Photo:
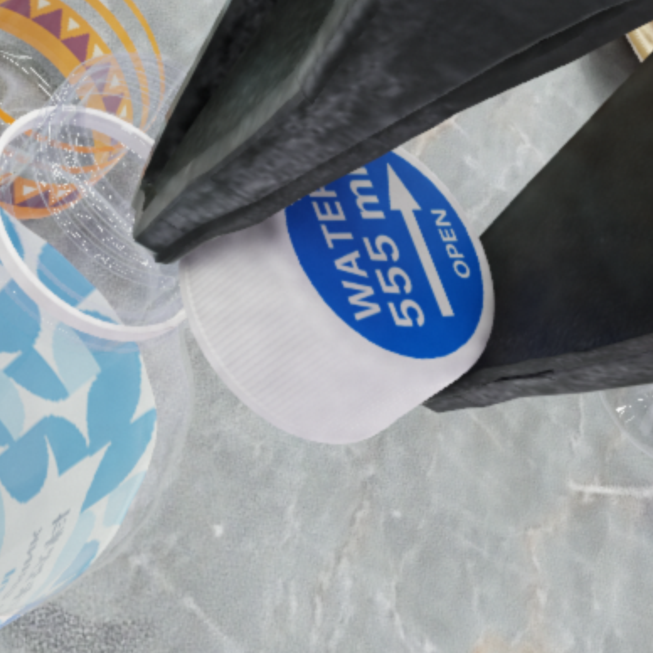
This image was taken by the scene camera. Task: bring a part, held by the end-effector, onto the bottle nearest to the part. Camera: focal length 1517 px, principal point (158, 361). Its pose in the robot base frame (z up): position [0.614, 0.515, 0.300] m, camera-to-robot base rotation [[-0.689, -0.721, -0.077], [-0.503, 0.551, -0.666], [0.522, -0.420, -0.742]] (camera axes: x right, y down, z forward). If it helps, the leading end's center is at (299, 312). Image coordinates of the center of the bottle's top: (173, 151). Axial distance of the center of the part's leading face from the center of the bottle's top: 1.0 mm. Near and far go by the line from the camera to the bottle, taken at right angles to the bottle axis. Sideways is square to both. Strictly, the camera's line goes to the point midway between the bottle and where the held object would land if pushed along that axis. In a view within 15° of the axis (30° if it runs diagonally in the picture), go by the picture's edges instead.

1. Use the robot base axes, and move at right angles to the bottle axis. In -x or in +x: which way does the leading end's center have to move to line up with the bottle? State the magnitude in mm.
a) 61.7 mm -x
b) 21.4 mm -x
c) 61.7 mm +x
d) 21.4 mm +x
d

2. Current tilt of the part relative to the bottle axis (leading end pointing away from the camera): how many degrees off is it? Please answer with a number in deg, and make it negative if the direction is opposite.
0

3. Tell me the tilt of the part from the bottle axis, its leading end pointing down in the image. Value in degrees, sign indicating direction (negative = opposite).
0

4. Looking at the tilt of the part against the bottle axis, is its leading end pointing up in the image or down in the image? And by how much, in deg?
0°

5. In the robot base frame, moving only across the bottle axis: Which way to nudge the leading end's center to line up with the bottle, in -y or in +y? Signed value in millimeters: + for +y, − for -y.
-4.0

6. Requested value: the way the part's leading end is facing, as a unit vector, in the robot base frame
[-0.01, 0.00, -1.00]

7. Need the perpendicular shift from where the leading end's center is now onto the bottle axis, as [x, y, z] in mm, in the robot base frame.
[21.4, -4.0, 0.0]

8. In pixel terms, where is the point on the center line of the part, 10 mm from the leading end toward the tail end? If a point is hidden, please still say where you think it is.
(357, 267)

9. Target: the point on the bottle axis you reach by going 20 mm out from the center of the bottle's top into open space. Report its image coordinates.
(283, 43)

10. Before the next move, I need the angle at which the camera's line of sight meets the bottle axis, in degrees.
48°

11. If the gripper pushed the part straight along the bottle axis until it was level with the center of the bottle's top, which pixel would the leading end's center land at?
(294, 316)

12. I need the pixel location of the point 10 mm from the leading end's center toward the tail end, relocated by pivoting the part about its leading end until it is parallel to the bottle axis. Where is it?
(358, 268)
